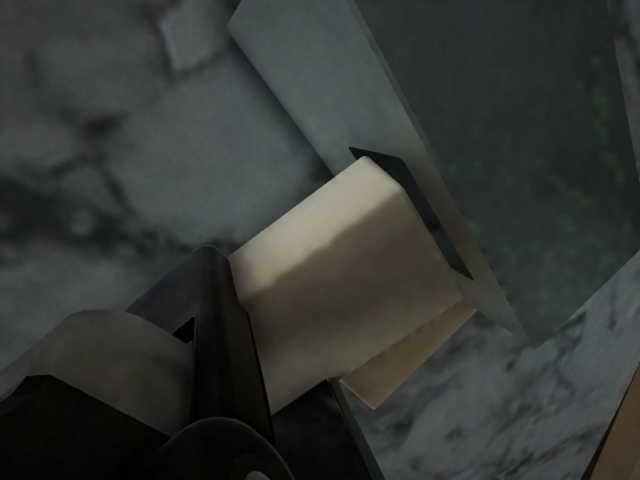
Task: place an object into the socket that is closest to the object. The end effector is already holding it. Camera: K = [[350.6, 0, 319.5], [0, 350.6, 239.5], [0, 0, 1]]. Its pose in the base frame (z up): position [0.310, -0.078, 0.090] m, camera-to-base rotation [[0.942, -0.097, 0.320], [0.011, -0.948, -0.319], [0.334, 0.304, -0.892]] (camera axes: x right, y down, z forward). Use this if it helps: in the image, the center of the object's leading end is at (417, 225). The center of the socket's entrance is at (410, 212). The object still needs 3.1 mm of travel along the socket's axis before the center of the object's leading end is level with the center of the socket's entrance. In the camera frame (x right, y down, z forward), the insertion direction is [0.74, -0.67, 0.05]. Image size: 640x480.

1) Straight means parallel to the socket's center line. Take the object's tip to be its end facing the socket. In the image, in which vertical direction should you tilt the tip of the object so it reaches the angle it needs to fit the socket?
Up
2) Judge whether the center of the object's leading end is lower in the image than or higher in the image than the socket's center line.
lower
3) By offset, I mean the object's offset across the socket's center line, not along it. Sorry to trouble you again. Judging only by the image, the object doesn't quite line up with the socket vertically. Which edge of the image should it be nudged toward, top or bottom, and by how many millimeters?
Top, 2 mm
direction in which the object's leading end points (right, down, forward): [0.80, -0.58, -0.13]
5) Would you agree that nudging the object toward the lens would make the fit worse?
Yes
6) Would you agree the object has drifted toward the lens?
Yes
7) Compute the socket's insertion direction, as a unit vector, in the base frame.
[0.78, 0.63, 0.00]
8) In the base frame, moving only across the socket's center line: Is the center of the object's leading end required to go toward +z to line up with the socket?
no
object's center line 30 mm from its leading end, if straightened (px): (278, 353)
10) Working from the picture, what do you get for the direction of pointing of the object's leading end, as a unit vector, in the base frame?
[0.77, 0.60, 0.21]
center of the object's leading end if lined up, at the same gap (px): (398, 224)
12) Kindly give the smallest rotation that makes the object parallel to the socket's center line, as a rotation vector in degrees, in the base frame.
[-8, 9, 1]
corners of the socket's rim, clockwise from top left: (347, 145), (401, 157), (475, 282), (415, 247)
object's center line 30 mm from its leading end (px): (271, 327)
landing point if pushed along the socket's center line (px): (431, 213)
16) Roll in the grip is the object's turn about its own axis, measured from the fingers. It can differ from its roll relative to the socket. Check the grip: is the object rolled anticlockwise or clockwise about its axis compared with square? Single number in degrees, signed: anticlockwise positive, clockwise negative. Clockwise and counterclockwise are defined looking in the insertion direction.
-3
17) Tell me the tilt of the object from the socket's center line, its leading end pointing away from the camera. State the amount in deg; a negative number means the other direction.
-9
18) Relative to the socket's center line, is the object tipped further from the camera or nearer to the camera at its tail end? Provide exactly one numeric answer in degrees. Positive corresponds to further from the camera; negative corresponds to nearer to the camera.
9
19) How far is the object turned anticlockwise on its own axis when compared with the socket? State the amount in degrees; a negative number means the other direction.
-3
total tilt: 12°
